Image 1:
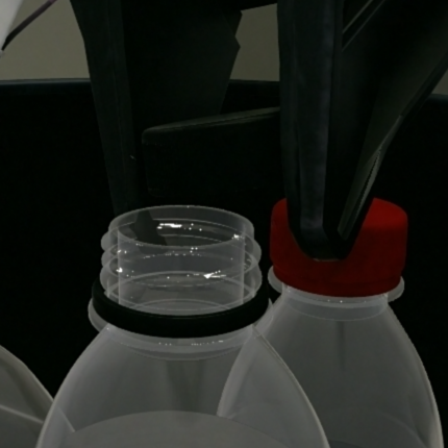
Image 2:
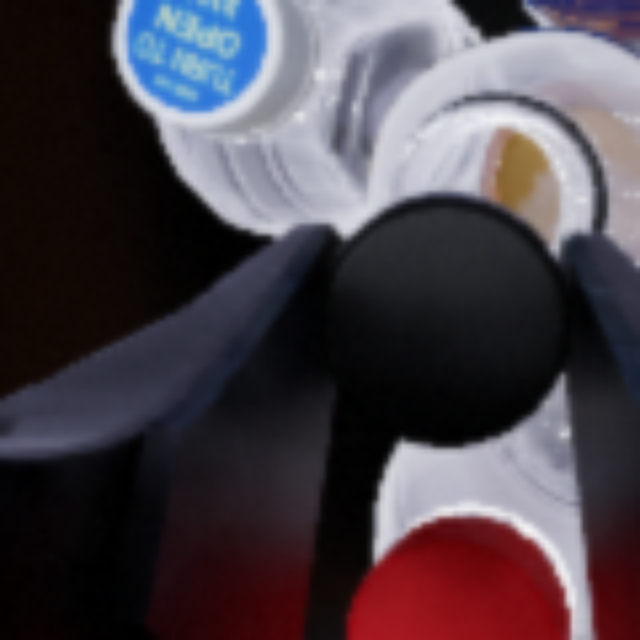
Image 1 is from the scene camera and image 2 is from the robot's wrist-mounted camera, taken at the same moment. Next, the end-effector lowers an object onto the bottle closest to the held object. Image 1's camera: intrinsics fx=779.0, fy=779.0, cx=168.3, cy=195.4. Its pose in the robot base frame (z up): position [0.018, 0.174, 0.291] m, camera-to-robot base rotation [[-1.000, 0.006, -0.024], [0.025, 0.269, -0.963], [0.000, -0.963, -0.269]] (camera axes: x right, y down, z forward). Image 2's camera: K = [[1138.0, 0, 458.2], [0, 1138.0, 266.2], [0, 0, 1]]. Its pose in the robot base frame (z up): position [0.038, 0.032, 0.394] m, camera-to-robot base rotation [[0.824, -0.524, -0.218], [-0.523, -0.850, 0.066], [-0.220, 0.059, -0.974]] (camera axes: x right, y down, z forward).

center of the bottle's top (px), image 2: (477, 204)
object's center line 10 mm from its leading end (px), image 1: (223, 125)
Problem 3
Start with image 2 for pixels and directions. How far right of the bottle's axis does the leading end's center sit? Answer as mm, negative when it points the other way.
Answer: -2.7
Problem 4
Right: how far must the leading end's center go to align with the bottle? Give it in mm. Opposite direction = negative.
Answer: 2.7
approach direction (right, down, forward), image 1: [0.00, 0.96, 0.27]
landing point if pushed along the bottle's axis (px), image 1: (230, 208)
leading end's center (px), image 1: (231, 180)
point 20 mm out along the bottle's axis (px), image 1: (181, 108)
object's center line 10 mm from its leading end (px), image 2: (445, 323)
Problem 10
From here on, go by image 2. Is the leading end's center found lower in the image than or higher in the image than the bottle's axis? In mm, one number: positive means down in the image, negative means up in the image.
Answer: 13.3
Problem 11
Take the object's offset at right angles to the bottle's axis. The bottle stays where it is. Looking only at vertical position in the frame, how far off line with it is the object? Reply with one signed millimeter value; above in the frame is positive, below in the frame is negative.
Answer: -13.3 mm
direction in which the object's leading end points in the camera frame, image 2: [0.02, -0.10, 0.99]
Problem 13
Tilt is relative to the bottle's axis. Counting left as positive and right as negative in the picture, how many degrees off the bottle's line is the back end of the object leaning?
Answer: -12°
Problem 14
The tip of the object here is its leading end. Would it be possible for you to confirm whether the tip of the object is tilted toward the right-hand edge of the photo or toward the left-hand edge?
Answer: It is tilted toward the left-hand edge.
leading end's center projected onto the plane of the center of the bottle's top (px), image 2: (456, 307)
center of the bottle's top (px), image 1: (181, 224)
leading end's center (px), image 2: (447, 311)
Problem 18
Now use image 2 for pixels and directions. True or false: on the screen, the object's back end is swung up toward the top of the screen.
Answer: False
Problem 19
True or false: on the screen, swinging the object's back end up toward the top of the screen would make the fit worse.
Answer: False
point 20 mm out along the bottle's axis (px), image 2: (440, 206)
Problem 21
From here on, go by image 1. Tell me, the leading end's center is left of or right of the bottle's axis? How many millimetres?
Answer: 8.7 mm right
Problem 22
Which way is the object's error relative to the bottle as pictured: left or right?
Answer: Right
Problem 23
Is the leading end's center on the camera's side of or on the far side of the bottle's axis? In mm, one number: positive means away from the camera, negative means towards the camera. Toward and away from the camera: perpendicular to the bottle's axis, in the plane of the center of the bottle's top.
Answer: 10.4
